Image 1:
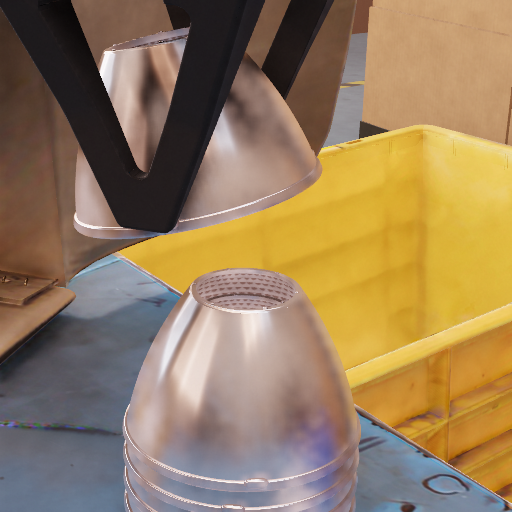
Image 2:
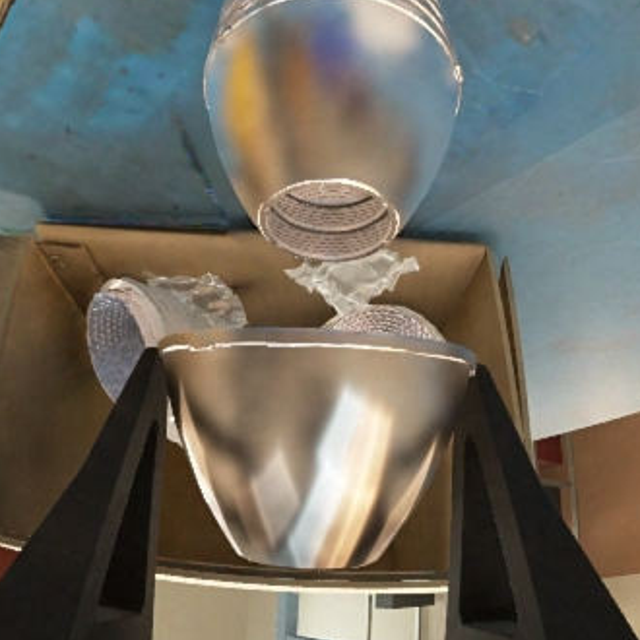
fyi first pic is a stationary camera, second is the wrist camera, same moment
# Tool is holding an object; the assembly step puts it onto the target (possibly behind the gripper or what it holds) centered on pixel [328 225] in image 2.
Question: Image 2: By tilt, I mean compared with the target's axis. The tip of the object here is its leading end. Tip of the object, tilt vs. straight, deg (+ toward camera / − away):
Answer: 14°
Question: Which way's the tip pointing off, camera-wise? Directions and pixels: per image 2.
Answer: Toward the camera.
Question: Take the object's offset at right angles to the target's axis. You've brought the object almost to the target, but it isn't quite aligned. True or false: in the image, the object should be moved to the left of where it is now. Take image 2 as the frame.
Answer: False
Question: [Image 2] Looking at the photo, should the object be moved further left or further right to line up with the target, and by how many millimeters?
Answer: Further right, 2 mm
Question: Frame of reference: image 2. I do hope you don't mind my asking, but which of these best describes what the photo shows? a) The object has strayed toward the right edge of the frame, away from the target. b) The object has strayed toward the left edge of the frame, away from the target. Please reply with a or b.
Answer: b
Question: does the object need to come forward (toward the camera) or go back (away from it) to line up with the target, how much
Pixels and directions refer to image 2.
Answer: forward, 15 mm
